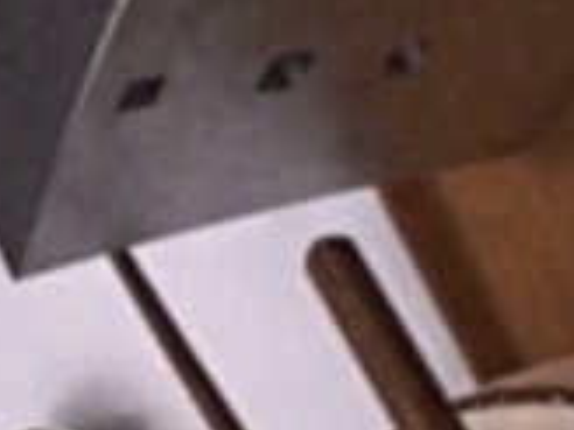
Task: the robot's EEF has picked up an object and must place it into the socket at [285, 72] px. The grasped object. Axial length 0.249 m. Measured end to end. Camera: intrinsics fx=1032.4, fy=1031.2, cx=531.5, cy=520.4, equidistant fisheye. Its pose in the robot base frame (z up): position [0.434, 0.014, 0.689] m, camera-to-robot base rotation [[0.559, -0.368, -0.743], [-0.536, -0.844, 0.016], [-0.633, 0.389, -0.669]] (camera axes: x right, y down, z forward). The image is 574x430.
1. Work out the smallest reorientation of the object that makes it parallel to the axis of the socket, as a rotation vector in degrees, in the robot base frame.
[11, 0, -11]

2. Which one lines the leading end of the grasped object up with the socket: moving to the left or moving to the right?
right

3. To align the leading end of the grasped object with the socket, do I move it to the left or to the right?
right

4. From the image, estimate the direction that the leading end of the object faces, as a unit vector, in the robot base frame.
[-0.19, 0.96, -0.20]

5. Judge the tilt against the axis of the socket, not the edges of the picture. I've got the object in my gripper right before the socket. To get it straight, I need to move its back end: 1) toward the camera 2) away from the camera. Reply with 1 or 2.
2

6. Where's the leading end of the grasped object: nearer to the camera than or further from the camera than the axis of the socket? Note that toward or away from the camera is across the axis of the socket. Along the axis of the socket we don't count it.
further

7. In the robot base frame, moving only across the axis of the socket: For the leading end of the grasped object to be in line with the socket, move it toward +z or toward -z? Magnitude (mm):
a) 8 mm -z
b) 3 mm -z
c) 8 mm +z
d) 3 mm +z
b

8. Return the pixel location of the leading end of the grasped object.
x=326, y=250

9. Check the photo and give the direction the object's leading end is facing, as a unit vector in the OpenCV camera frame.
[-0.50, -0.82, 0.29]

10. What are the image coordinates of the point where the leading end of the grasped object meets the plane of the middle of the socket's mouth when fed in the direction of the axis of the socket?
x=244, y=118
